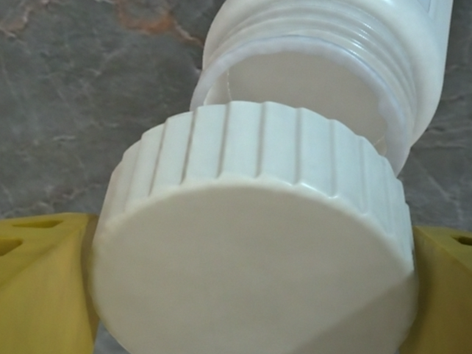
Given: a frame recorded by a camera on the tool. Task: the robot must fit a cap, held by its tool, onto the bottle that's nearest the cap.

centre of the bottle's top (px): (290, 139)
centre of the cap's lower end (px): (251, 224)
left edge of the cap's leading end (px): (107, 188)
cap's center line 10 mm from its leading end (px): (247, 276)
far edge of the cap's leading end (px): (216, 315)
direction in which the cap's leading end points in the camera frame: [0.17, -0.63, 0.76]
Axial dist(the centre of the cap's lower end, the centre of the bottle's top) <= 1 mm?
no
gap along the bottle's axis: 23.6 mm
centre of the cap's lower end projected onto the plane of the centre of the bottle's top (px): (286, 136)
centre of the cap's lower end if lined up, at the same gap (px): (257, 227)
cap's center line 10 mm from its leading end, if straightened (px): (233, 270)
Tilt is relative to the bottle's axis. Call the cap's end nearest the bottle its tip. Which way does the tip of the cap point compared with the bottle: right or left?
Left
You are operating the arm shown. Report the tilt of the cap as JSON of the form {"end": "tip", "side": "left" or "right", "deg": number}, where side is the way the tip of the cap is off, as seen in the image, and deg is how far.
{"end": "tip", "side": "left", "deg": 11}
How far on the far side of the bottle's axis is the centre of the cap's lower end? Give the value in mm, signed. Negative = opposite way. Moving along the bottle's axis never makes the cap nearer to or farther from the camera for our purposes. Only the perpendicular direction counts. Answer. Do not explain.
-0.2
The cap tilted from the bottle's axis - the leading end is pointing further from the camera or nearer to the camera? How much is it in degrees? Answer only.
nearer, 1°
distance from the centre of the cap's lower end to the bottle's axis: 0.9 mm
